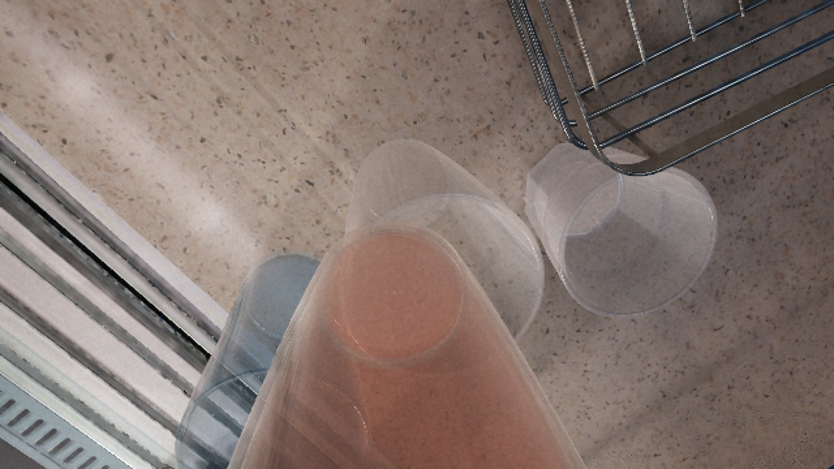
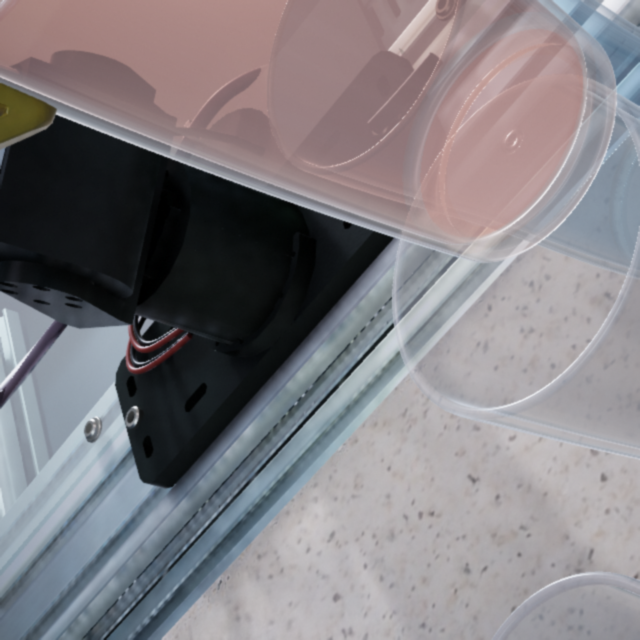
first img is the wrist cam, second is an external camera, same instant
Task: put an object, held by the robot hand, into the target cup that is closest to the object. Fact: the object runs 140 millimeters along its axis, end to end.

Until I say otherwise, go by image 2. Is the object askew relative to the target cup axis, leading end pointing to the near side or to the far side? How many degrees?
near side, 1°

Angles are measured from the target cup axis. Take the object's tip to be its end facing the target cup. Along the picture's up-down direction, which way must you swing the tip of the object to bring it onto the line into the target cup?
Upward

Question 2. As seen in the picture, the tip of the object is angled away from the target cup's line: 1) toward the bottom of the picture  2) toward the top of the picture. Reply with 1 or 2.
1
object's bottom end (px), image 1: [391, 289]
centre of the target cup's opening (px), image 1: [444, 291]
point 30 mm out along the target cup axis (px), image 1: [459, 331]
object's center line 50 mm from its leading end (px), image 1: [396, 364]
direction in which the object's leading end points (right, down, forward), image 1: [-0.07, -0.38, 0.92]
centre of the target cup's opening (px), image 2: [510, 243]
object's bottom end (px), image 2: [522, 146]
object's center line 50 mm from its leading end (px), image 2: [362, 54]
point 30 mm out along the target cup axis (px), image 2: [414, 203]
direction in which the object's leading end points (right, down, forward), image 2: [0.75, 0.34, 0.56]
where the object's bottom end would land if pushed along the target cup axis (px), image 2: [536, 152]
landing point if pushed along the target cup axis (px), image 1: [390, 284]

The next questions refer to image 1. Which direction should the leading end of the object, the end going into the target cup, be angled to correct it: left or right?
left
